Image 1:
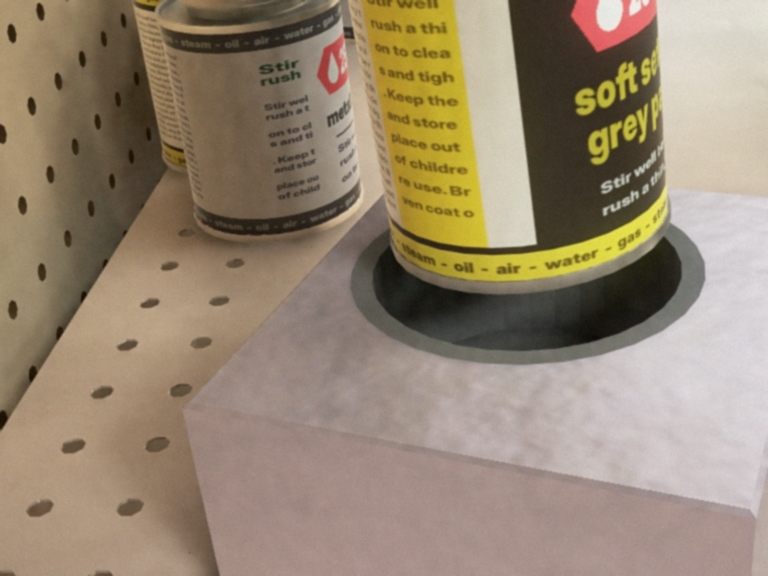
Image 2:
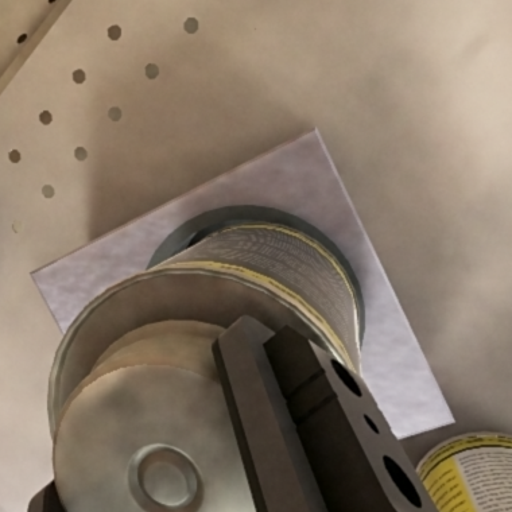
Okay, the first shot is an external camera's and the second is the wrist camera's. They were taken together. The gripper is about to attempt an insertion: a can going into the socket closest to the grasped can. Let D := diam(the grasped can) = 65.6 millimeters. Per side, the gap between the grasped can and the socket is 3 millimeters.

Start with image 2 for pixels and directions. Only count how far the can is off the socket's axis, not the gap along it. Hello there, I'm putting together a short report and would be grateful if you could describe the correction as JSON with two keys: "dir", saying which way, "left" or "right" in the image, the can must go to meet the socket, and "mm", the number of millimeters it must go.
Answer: {"dir": "left", "mm": 4.1}
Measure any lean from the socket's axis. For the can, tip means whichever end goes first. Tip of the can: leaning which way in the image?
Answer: Right
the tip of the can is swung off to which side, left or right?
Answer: right
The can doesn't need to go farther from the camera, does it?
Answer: Yes, it does.
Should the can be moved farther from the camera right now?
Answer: Yes
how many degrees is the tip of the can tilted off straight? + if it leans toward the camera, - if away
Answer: -2°
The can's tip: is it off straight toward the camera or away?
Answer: Away, by 2°.
